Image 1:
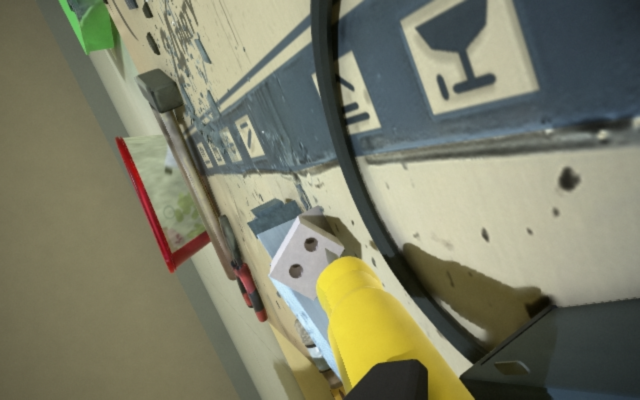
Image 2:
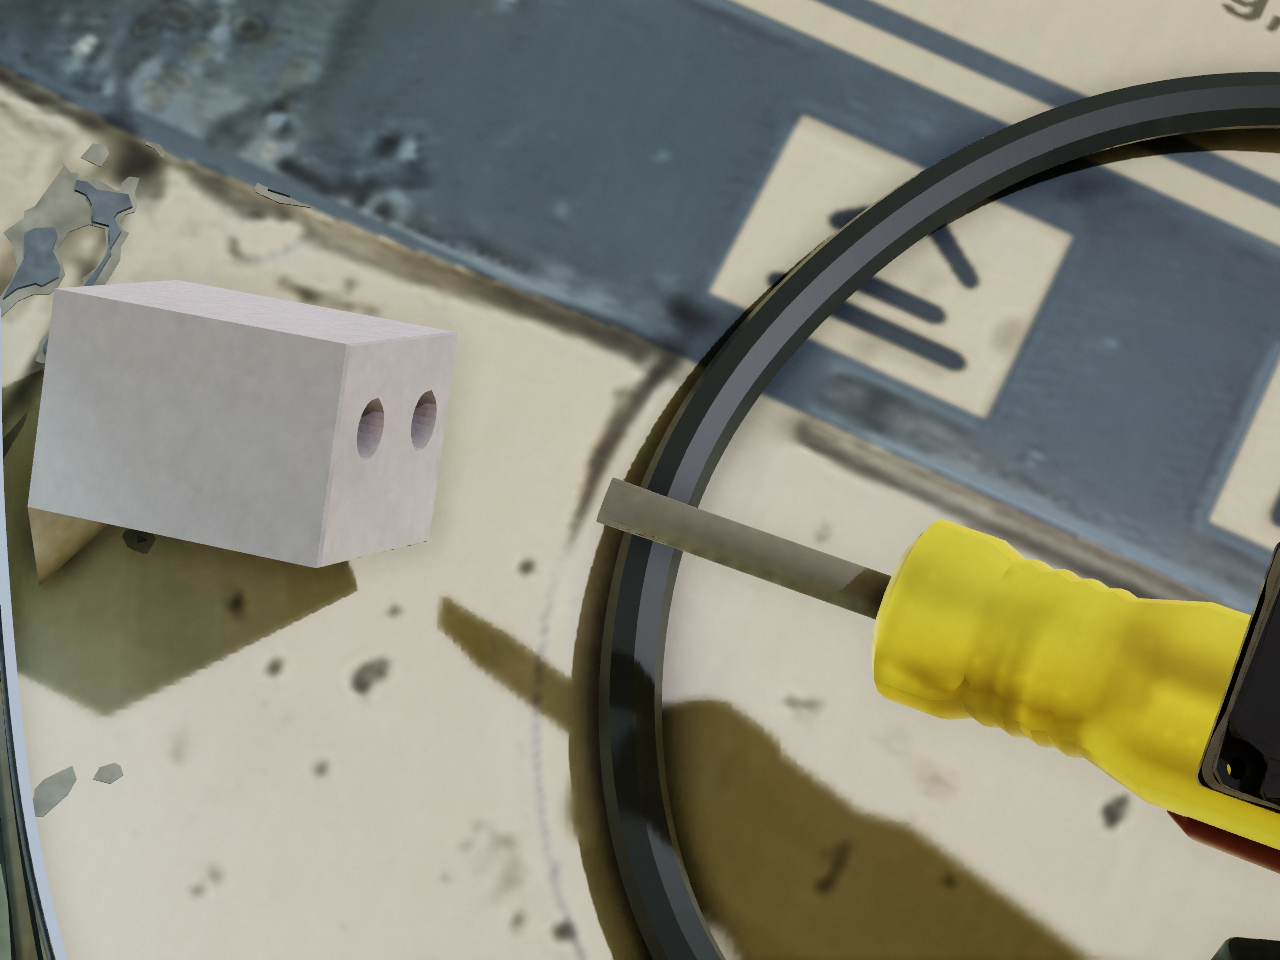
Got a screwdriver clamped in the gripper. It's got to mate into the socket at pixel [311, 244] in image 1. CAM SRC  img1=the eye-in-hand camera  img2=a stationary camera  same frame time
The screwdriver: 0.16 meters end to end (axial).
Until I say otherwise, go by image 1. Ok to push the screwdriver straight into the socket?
Not yet. Tilt the screwdriver's tail end 3.6° to the left and 7.4° toward the top of the picture, pivoting on its leading end. Move the screwdriver 8 mm to the left. Then push it straight in.
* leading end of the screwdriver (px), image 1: x=329, y=252
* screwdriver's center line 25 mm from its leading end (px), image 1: x=337, y=268
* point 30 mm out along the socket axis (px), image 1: x=314, y=253
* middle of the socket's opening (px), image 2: x=423, y=420
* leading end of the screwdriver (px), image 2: x=604, y=499
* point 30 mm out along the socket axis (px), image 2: x=623, y=459
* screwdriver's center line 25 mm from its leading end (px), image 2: x=765, y=556
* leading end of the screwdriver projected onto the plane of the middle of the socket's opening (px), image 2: x=429, y=464
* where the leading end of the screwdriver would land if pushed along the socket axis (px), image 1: x=324, y=244
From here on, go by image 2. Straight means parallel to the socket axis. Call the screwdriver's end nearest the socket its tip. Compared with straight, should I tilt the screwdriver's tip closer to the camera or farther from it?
Closer to the camera.
